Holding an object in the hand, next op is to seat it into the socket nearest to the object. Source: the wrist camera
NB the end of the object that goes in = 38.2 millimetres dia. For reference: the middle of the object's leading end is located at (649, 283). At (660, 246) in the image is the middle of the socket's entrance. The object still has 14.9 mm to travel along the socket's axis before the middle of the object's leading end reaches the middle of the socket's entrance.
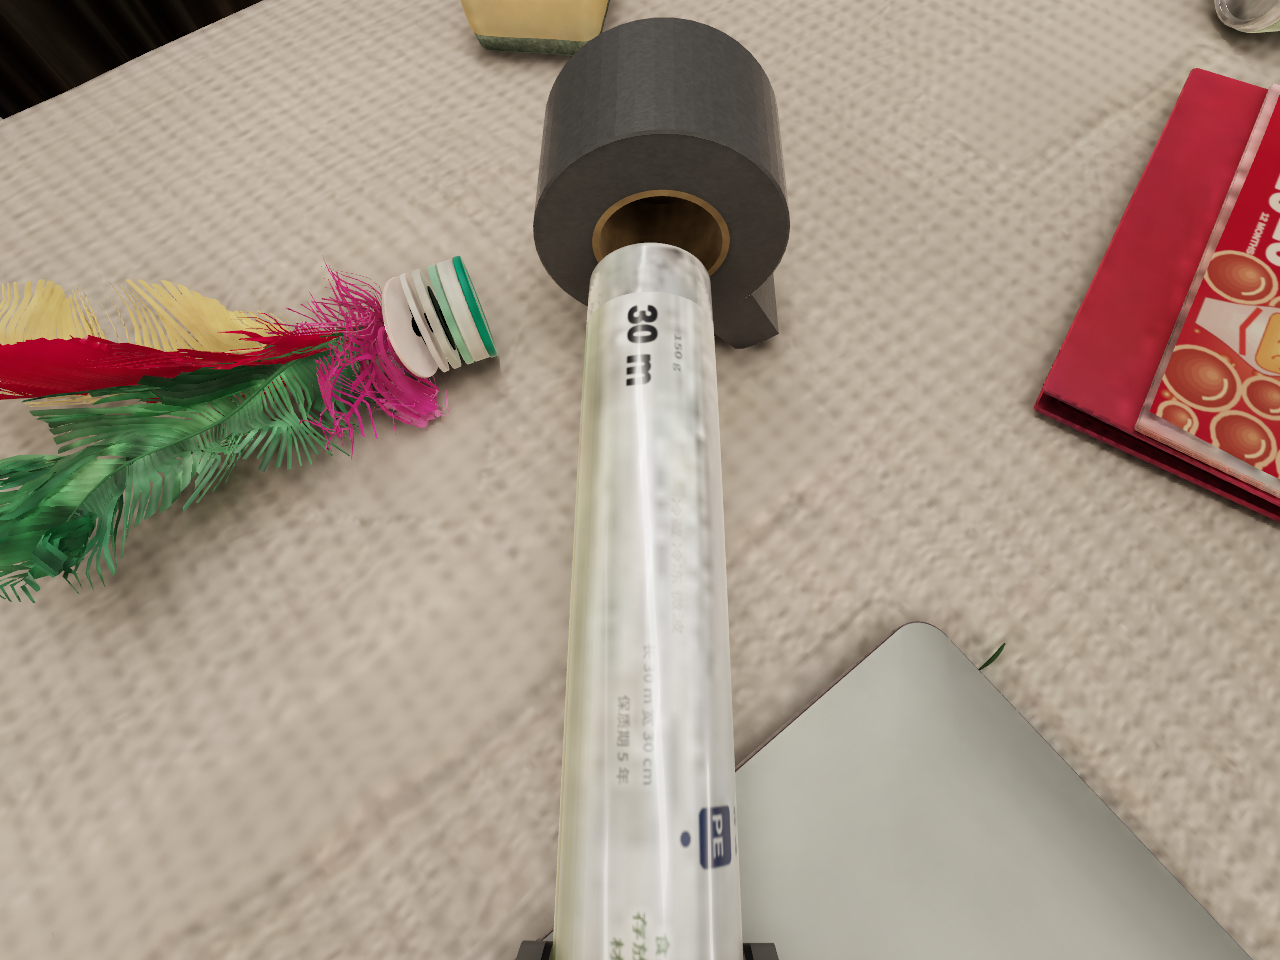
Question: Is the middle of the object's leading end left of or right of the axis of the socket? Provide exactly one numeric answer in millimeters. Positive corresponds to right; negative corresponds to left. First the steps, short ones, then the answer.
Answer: Leading end at (649, 283), socket at (660, 246)
Gap along the axis ≈ 14.9 mm
Pushed straight in, it lands at (650, 246)
Its miss has a component of 10.5 px left
Scale that way ≈ 3.15 px/mm
Offset = 10.5 / 3.15 = 3.3 mm
So: -3.3

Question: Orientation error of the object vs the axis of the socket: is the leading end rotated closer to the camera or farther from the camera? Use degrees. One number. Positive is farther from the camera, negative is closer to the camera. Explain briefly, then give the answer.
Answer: Leading end at (649, 283)
50 mm back along its center line: (649, 428)
If it were straight, that would be at (648, 427)
The difference has a component of 1.2 px farther from the camera
At about 1.7 px/mm, that's 1.2 / 1.7 = 0.7 mm
Its back end leans asin(0.7 / 50) = 1° that way, so its leading end points closer to the camera
So: -1

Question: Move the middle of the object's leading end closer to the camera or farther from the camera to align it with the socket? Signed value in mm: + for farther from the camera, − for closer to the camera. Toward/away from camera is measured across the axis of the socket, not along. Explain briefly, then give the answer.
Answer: Leading end at (649, 283), socket at (660, 246)
Gap along the axis ≈ 14.9 mm
Pushed straight in, it lands at (650, 246)
Its miss has a component of 0.3 px farther from the camera
Scale that way ≈ 2.33 px/mm
Offset = 0.3 / 2.33 = 0.1 mm
So: -0.1

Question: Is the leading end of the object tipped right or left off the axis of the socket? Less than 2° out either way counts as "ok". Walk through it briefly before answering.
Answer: Leading end at (649, 283)
50 mm back along its center line: (649, 428)
If it were straight, that would be at (648, 427)
The difference has a component of 0.5 px right
At about 3.61 px/mm, that's 0.5 / 3.61 = 0.1 mm
Its back end leans asin(0.1 / 50) = 0° that way
So: ok
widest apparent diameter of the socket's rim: 123 px
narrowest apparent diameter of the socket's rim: 91 px
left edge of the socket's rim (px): (599, 246)
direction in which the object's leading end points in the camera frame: [0.01, -0.92, 0.38]
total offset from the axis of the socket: 3.3 mm
